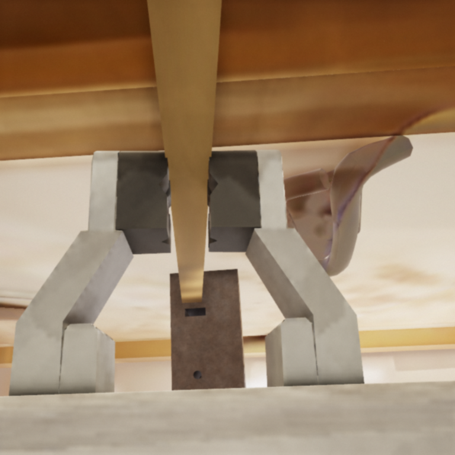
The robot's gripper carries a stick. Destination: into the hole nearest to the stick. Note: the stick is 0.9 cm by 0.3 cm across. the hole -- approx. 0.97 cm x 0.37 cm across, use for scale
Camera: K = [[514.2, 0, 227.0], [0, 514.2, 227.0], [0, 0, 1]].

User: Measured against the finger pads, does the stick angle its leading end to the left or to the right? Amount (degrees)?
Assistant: 0.0°
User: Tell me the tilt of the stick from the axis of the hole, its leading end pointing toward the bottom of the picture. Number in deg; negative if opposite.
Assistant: -0.6
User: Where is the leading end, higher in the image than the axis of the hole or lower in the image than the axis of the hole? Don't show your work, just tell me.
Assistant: higher
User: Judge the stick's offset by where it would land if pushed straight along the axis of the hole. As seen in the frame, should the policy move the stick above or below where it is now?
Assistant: Below
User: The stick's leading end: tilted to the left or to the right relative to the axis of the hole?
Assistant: left
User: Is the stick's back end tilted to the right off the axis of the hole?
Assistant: yes
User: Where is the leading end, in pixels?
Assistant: x=191, y=299
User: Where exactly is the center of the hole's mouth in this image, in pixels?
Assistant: x=195, y=312
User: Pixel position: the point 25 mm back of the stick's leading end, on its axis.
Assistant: x=191, y=287
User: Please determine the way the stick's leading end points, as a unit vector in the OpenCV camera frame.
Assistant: [-0.06, 0.33, 0.94]
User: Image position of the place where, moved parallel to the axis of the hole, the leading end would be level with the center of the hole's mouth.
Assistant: x=193, y=303
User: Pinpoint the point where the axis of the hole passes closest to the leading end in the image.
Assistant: x=193, y=308
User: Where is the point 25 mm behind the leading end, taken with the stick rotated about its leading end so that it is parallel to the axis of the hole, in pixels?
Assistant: x=184, y=286
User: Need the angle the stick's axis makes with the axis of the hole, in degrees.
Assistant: 6.3°
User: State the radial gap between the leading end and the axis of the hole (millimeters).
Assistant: 4 mm
